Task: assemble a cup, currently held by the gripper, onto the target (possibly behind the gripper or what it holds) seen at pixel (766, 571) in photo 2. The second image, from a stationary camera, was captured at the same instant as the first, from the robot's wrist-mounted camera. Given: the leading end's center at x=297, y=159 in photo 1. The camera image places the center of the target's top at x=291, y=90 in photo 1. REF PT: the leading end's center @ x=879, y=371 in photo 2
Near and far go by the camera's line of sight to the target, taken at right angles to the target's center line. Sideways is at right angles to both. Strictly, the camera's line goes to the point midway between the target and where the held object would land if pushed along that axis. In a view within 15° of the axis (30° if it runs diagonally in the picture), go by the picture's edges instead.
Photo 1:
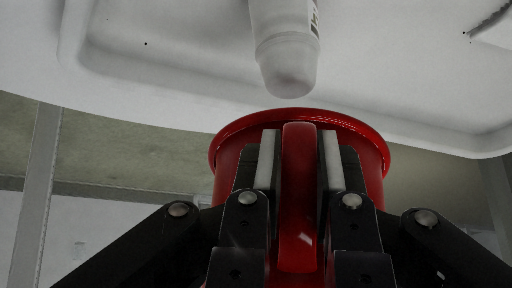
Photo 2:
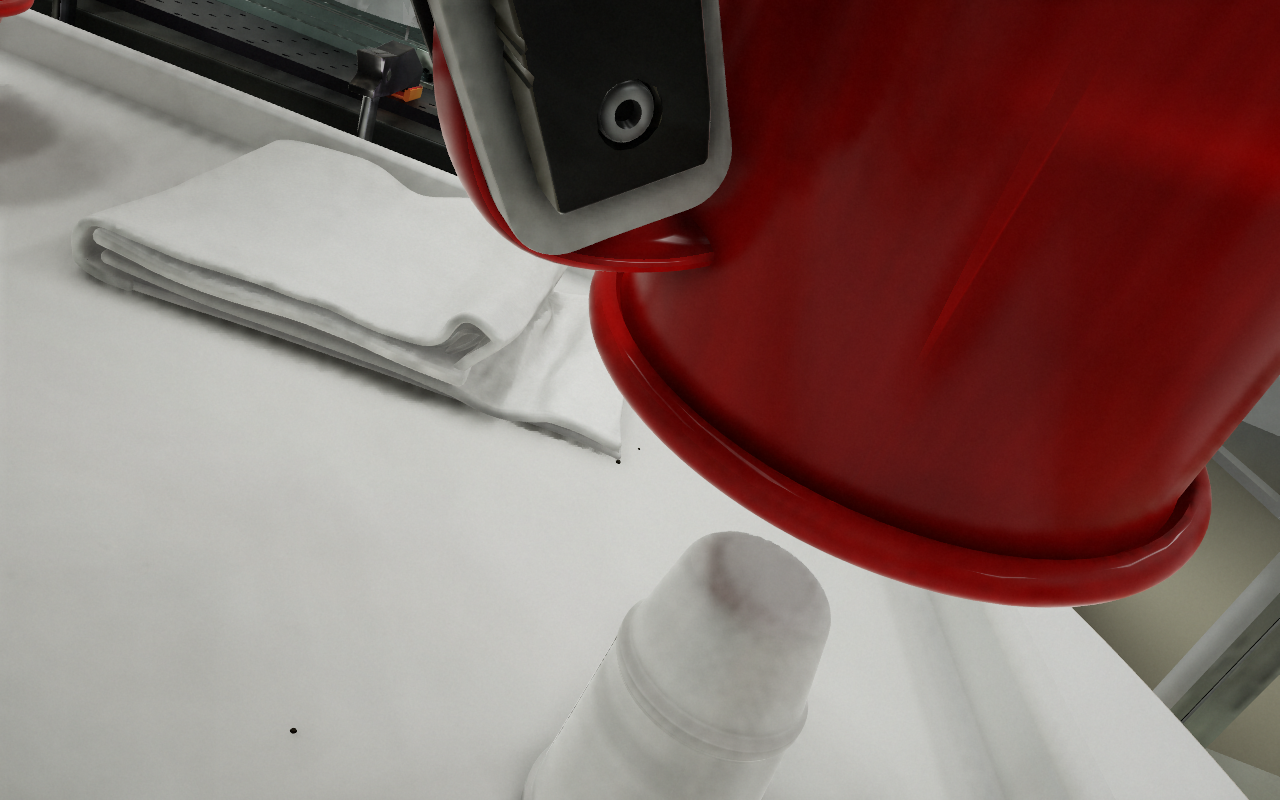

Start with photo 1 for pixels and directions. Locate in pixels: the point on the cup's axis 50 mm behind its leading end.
x=295, y=253

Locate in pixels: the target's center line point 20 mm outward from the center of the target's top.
x=293, y=123

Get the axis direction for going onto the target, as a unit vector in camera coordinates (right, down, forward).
[-0.04, -0.92, 0.39]

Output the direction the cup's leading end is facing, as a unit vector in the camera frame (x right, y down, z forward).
[0.06, -0.83, 0.56]

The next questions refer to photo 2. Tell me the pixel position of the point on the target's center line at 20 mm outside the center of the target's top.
x=818, y=480

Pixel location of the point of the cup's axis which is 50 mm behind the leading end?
x=1047, y=28

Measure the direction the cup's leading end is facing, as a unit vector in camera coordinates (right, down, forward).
[-0.22, 0.78, 0.58]

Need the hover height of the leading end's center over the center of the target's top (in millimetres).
40.9 mm

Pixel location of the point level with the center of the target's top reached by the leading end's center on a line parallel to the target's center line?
x=767, y=570

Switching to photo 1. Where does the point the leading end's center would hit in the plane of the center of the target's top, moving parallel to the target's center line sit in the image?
x=291, y=90

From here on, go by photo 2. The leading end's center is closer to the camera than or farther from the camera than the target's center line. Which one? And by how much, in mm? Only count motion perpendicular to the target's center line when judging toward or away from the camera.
farther, 0.3 mm

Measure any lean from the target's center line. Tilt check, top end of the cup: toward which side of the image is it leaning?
Left

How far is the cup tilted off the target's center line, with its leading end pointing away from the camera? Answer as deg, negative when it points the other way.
12

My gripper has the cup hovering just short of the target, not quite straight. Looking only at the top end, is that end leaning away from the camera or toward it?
Toward the camera.

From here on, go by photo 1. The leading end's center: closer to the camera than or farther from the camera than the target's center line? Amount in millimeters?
farther, 0.2 mm

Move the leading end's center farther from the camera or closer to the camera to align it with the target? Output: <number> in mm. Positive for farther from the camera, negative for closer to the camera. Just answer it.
-0.2

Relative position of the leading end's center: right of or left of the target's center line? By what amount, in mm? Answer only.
right, 0.2 mm
